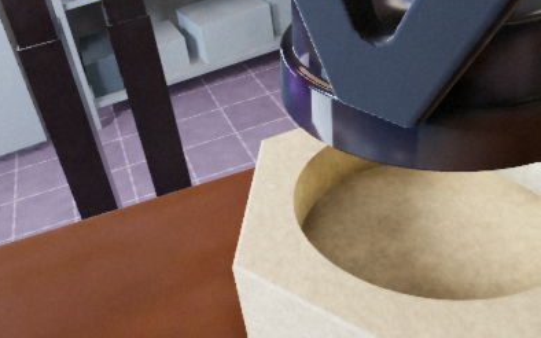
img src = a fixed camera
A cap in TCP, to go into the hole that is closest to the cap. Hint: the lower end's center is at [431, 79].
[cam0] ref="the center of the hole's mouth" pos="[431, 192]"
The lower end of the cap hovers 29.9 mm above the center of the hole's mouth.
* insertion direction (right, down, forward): [0.20, 0.85, 0.49]
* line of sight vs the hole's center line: 51.0 deg
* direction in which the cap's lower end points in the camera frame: [0.16, 0.84, 0.52]
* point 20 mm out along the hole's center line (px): [432, 119]
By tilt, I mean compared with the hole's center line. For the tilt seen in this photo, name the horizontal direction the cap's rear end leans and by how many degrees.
Right, 2.8°
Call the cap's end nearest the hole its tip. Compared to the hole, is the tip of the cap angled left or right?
Left.
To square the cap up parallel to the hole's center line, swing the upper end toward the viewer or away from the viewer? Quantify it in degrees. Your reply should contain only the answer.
away, 0.7 deg
